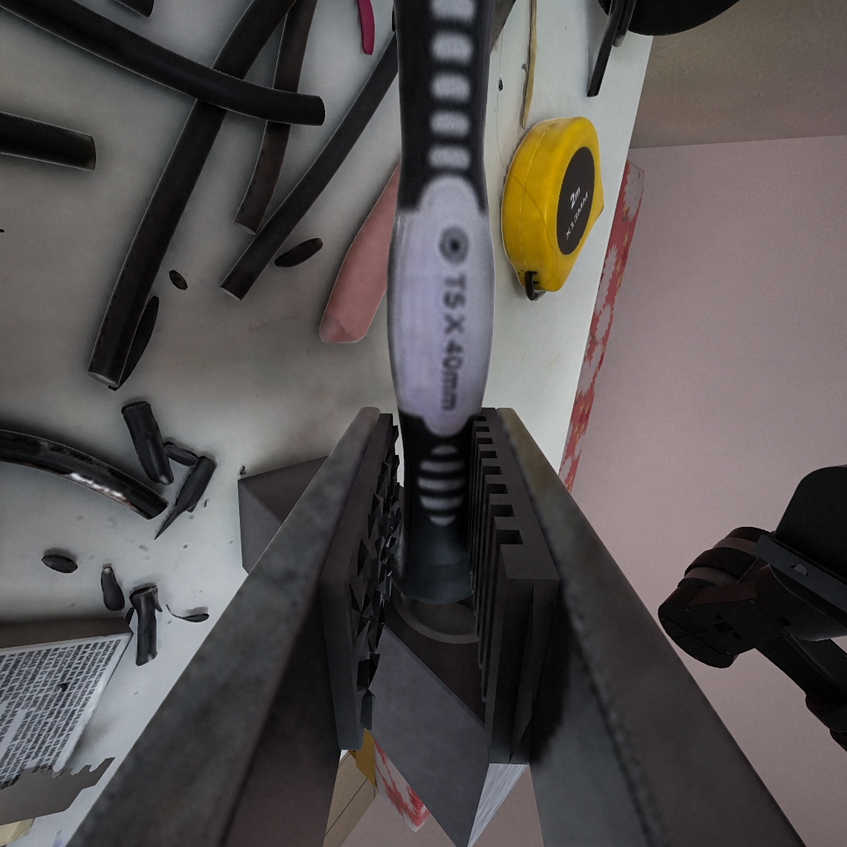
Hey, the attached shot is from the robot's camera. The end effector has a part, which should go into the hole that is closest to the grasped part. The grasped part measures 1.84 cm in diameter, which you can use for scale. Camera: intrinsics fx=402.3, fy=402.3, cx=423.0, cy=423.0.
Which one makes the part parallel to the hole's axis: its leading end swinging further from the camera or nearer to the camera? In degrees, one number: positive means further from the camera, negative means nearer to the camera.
-1
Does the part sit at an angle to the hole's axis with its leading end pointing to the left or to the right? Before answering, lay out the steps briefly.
Leading end at [436, 573]
50 mm back along its center line: [441, 300]
If it were straight, that would be at [478, 302]
The difference has a component of 36.4 px to the left
At about 6.81 px/mm, that's 36.4 / 6.81 = 5.3 mm
Its back end leans asin(5.3 / 50) = 6° that way, so its leading end points to the right
Answer: right
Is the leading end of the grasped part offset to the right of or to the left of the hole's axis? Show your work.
Leading end at [436, 573], hole at [449, 593]
Gap along the axis ≈ 4.7 mm
Pushed straight in, it lands at [433, 592]
Its miss has a component of 16.0 px to the left
Scale that way ≈ 5.16 px/mm
Offset = 16.0 / 5.16 = 3.1 mm
Answer: left
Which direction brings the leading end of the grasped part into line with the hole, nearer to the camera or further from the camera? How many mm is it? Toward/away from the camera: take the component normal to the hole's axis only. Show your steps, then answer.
Leading end at [436, 573], hole at [449, 593]
Gap along the axis ≈ 4.7 mm
Pushed straight in, it lands at [433, 592]
Its miss has a component of 2.7 px nearer to the camera
Scale that way ≈ 3.75 px/mm
Offset = 2.7 / 3.75 = 0.7 mm
Answer: further, 0.7 mm
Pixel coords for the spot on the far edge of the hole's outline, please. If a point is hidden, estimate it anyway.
[454, 561]
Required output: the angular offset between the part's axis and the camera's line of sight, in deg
49°
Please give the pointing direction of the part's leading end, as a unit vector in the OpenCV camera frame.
[0.00, 0.93, 0.36]
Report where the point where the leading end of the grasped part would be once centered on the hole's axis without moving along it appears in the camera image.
[453, 574]
